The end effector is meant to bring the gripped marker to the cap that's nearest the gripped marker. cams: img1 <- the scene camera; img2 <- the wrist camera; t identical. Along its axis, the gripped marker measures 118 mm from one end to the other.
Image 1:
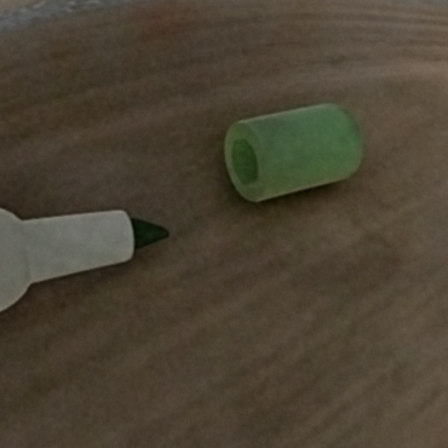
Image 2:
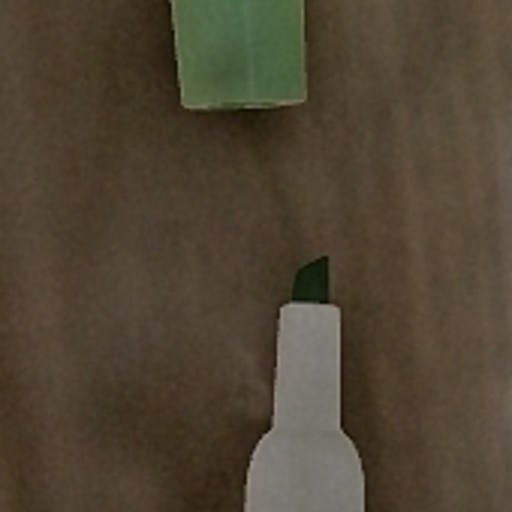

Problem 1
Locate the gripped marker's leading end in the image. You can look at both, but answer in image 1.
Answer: x=166, y=231

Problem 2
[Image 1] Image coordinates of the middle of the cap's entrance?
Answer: x=244, y=162

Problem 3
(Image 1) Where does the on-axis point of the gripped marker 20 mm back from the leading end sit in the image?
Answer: x=45, y=251

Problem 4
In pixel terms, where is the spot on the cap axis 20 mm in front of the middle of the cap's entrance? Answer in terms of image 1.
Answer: x=144, y=190

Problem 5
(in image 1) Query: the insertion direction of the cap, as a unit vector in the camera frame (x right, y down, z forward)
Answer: [0.80, -0.36, 0.48]

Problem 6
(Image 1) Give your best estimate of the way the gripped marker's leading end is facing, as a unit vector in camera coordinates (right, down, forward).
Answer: [0.78, -0.20, 0.60]

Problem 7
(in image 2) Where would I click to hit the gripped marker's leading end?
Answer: x=317, y=256

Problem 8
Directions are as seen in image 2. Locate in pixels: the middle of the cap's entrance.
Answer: x=244, y=104

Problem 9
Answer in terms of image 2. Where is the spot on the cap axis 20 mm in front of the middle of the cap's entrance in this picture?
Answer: x=254, y=264

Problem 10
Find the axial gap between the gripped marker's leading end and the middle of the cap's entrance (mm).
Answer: 19.5 mm

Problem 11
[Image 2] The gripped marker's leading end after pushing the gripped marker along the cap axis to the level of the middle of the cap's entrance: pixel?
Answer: x=310, y=102

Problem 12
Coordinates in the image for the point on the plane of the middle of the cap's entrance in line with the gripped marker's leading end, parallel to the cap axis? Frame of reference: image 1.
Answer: x=265, y=199

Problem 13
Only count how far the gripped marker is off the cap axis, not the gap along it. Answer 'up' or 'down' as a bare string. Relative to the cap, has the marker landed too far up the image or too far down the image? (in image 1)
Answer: down

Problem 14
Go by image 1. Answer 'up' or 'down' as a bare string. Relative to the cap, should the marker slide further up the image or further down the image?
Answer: up

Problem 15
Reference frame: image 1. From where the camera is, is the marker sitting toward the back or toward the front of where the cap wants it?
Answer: front

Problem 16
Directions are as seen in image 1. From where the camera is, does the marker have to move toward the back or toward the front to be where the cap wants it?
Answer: back

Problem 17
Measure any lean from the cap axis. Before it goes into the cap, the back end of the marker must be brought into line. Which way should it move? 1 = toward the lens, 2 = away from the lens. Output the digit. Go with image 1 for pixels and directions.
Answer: 2

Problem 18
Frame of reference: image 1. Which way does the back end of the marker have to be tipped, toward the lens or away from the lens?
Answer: Away from the lens

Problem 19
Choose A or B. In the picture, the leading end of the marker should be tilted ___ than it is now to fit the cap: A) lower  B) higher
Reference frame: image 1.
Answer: B

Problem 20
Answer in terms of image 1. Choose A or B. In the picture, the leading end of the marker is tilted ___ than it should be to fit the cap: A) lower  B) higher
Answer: A

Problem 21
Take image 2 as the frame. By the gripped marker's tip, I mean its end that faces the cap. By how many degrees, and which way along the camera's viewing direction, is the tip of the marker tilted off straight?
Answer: 10.5° away from the camera
